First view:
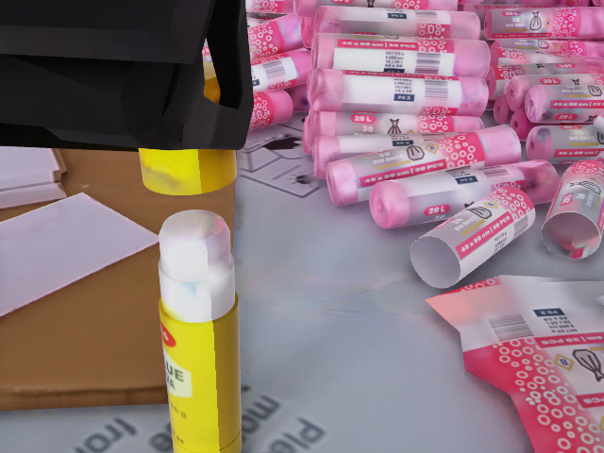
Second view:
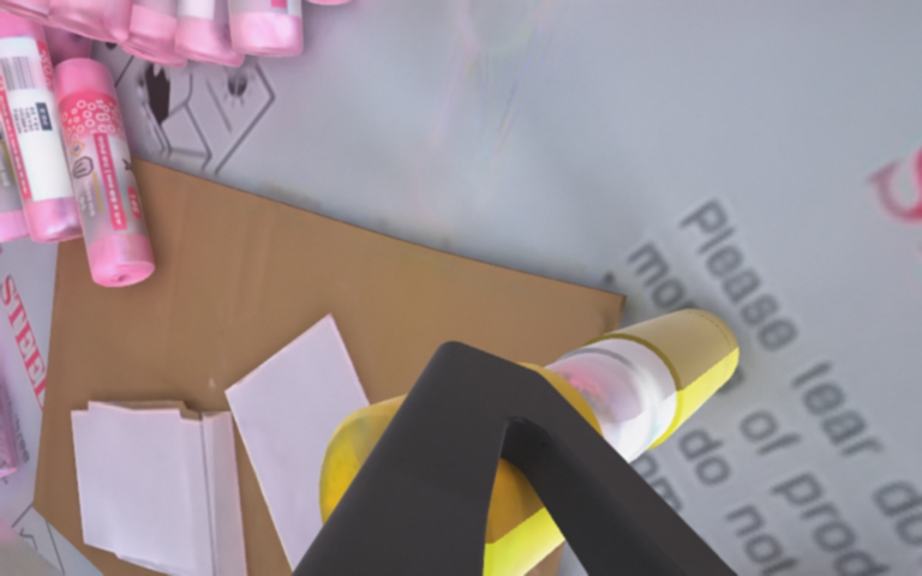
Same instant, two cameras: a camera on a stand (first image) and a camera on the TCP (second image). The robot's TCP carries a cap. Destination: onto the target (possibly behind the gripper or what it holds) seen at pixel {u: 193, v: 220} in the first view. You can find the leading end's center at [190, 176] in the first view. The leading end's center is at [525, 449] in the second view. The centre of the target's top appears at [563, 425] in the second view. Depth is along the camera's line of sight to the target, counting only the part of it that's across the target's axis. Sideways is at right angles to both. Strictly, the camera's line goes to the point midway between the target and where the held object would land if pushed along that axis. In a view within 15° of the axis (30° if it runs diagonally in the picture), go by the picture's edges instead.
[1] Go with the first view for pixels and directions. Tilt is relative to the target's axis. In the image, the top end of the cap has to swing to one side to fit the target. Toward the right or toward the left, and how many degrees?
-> Toward the right, 2°
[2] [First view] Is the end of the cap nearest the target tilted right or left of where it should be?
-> right
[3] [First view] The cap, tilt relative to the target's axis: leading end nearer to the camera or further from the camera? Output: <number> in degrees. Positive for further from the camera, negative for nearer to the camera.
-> -4
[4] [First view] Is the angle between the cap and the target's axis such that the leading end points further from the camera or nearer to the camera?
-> nearer
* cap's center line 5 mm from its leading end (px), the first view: [188, 159]
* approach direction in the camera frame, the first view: [-0.03, 0.86, 0.50]
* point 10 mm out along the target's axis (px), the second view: [537, 441]
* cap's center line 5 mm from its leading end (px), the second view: [507, 458]
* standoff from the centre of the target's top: 14 mm
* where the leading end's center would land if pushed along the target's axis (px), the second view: [563, 426]
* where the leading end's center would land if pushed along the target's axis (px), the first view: [193, 220]
